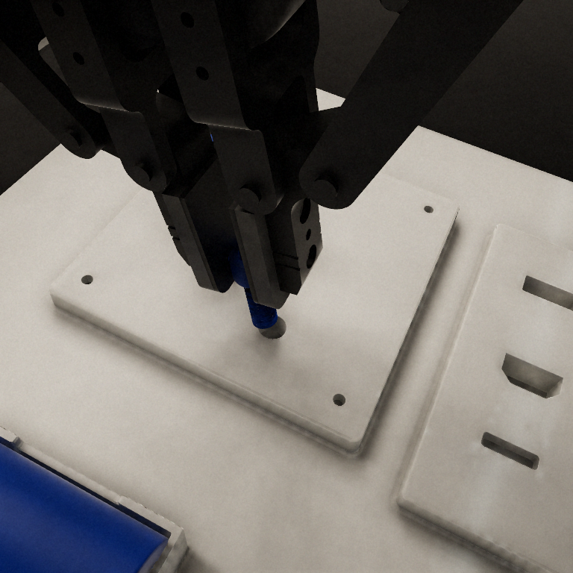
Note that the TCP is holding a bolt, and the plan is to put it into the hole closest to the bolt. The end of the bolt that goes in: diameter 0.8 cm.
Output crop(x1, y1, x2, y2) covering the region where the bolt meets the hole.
crop(210, 280, 310, 380)
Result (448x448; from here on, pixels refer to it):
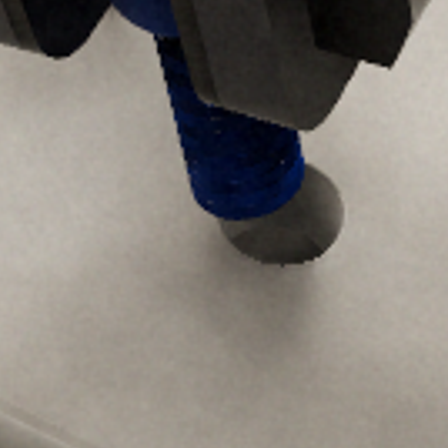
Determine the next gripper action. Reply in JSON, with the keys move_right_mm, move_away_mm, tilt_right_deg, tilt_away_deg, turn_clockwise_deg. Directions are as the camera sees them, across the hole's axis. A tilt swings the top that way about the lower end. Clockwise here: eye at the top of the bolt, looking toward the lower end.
{"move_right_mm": 2.5, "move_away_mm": 0.9, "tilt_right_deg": 13, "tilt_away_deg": -8, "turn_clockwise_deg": 0}
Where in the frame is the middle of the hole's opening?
(281, 210)
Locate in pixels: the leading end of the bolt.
(249, 179)
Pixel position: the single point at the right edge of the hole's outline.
(343, 217)
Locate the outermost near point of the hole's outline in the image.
(275, 263)
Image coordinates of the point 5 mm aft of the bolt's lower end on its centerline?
(238, 131)
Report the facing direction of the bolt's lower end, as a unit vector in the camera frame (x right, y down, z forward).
[0.12, 0.70, 0.70]
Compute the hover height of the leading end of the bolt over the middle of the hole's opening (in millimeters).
5 mm
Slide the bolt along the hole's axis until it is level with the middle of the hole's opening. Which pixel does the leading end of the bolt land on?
(245, 216)
